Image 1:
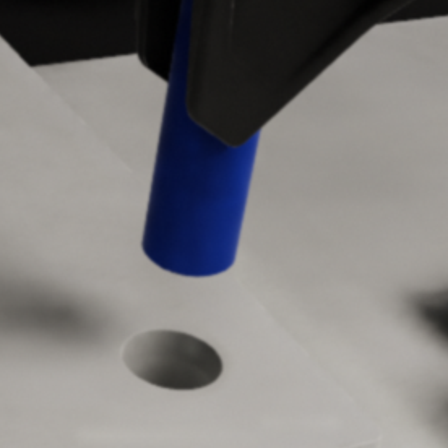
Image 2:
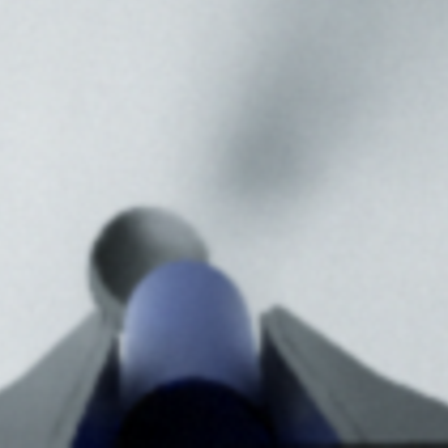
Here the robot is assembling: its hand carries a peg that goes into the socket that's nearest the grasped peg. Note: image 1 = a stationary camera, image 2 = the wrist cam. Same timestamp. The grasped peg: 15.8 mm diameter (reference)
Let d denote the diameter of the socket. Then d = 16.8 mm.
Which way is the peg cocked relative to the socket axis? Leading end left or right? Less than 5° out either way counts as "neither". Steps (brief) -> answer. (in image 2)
Leading end at [188, 328]
30 mm back along its center line: [193, 407]
If it were straight, that would be at [194, 415]
The difference has a component of 1.5 px left
At about 9.66 px/mm, that's 1.5 / 9.66 = 0.2 mm
Its rear end leans asin(0.2 / 30) = 0° that way
Answer: neither
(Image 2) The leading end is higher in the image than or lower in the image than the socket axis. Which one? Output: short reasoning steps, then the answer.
Leading end at [188, 328], socket at [149, 272]
Gap along the axis ≈ 18.2 mm
Pushed straight in, it lands at [185, 288]
Its miss has a component of 15.4 px toward the bottom of the picture
Scale that way ≈ 7.96 px/mm
Offset = 15.4 / 7.96 = 1.9 mm
Answer: Lower
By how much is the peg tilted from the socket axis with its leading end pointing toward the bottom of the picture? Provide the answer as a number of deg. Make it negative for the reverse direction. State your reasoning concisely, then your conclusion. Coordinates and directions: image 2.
Leading end at [188, 328]
30 mm back along its center line: [193, 407]
If it were straight, that would be at [194, 415]
The difference has a component of 7.8 px toward the top of the picture
At about 10.85 px/mm, that's 7.8 / 10.85 = 0.7 mm
Its rear end leans asin(0.7 / 30) = 1° that way, so its leading end points toward the bottom of the picture
Answer: 1
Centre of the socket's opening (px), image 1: [171, 358]
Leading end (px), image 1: [188, 251]
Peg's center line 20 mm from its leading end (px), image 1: [206, 148]
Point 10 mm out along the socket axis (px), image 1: [181, 310]
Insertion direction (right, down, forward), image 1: [-0.15, 0.81, 0.56]
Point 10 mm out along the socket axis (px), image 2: [149, 292]
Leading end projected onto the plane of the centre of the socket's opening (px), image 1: [170, 340]
